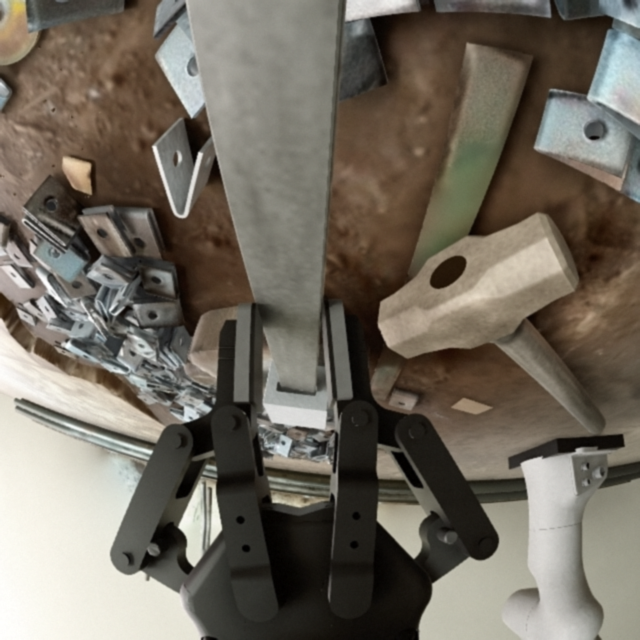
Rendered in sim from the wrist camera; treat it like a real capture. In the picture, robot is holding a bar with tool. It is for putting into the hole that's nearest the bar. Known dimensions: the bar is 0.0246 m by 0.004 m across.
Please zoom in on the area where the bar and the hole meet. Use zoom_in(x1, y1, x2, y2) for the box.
zoom_in(230, 290, 360, 420)
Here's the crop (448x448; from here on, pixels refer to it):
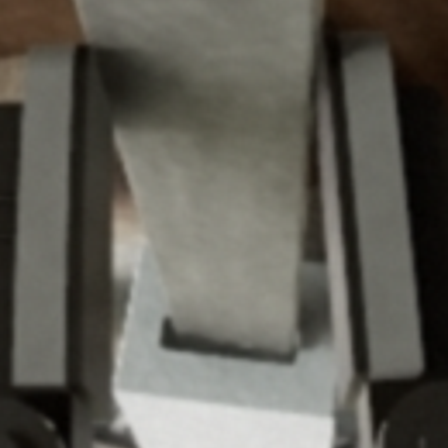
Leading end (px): (235, 334)
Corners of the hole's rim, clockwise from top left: (164, 314), (300, 330), (295, 365), (157, 348)
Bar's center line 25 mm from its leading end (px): (231, 301)
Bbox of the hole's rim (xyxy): [157, 314, 300, 365]
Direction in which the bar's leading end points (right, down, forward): [-0.03, 0.43, 0.90]
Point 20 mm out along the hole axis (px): (223, 303)
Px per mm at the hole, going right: 4.9
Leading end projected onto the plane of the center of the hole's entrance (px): (235, 335)

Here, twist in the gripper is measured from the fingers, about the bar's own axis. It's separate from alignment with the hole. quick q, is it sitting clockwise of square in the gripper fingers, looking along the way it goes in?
yes

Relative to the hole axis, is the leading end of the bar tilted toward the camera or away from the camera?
Away

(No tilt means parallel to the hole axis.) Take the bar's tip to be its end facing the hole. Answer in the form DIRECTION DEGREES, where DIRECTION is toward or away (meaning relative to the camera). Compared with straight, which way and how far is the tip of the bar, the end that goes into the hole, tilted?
away 7

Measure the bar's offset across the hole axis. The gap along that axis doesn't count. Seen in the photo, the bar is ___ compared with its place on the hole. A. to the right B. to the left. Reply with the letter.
A

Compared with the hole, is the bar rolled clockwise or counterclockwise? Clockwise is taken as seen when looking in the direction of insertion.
Clockwise

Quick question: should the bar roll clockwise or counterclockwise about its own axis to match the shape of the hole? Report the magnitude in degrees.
4° counterclockwise
